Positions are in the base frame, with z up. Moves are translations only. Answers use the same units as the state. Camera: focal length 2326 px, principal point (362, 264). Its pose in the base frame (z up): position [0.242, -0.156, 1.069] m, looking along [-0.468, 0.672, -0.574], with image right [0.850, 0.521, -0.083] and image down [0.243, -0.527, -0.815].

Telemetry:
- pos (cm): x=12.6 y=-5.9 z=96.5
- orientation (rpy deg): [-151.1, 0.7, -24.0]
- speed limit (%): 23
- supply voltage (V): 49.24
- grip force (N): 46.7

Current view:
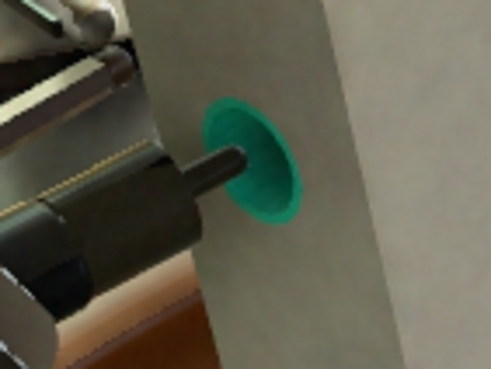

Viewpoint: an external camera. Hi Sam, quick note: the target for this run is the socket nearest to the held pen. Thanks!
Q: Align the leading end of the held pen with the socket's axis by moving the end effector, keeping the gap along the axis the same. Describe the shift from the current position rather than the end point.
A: x=-0.2 y=0.0 z=-0.2
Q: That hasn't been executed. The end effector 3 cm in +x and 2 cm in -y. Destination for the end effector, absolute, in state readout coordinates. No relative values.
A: x=15.6 y=-7.9 z=96.5
